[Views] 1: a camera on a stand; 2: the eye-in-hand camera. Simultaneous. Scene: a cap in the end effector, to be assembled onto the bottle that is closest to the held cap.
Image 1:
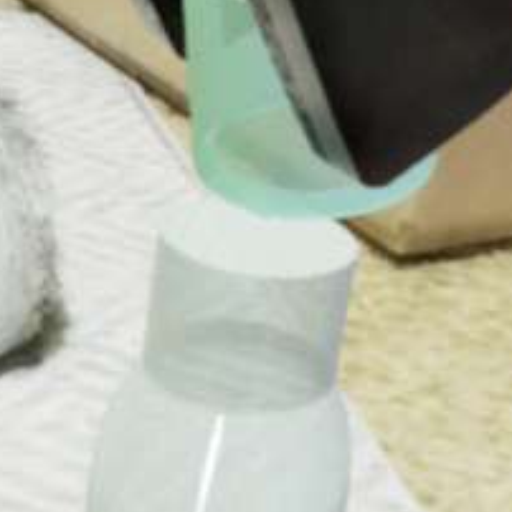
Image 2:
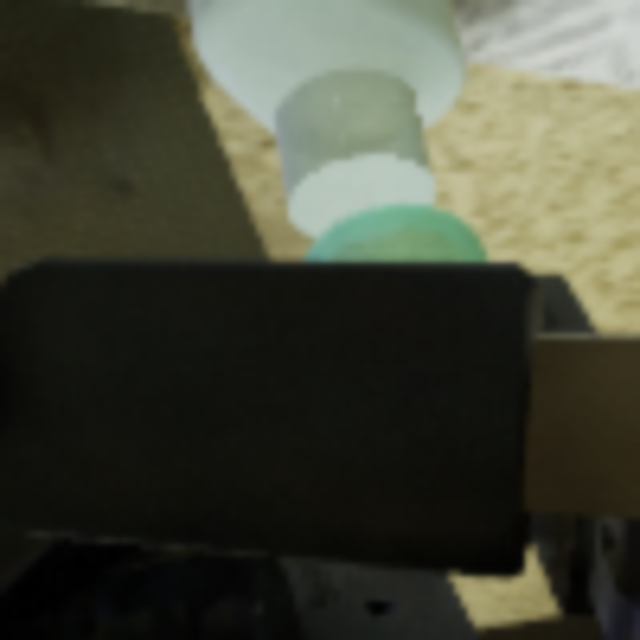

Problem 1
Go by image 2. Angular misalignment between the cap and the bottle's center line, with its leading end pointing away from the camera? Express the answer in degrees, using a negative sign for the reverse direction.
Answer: 14
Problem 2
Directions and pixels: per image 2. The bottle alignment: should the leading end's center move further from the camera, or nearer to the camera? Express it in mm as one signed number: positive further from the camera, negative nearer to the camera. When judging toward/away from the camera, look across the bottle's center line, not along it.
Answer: -9
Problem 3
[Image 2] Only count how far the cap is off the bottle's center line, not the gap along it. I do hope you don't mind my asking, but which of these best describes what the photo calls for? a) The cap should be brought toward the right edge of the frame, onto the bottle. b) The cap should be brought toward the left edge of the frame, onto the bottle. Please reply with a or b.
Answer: b
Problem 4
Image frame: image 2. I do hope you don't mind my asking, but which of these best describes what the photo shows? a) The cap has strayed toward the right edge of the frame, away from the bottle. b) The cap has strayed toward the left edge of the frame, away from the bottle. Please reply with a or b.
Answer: a
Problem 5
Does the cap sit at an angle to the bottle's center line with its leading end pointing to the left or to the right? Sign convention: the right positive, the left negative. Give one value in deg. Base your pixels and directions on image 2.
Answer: 0
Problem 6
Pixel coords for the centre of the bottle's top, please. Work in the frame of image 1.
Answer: [261, 235]
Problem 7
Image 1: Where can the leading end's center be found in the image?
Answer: [316, 156]
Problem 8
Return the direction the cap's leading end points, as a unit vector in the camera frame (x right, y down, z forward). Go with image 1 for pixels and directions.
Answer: [-0.07, 0.86, 0.50]
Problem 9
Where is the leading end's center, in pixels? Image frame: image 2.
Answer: [392, 272]
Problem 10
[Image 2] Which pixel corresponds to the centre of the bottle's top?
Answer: [361, 200]
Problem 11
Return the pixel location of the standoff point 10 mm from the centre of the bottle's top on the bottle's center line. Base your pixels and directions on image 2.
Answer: [375, 271]
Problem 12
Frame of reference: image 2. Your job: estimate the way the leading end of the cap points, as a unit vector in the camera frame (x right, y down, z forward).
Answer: [0.00, -0.67, 0.74]
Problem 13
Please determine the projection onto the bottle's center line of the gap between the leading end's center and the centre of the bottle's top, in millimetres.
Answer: 5 mm
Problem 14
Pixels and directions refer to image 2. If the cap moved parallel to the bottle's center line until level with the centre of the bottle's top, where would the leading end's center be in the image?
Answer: [384, 236]
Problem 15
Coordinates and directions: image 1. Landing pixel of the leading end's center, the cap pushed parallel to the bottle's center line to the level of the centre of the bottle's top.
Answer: [307, 209]
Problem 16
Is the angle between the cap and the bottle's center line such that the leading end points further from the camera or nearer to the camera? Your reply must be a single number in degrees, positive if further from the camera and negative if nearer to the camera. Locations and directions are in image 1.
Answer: 12
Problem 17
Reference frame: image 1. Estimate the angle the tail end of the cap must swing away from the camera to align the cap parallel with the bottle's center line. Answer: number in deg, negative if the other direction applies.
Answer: 12
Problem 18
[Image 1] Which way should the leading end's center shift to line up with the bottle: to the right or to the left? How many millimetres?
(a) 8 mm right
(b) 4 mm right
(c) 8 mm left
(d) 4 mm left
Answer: d
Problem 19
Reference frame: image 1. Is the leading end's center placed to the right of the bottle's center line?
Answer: yes
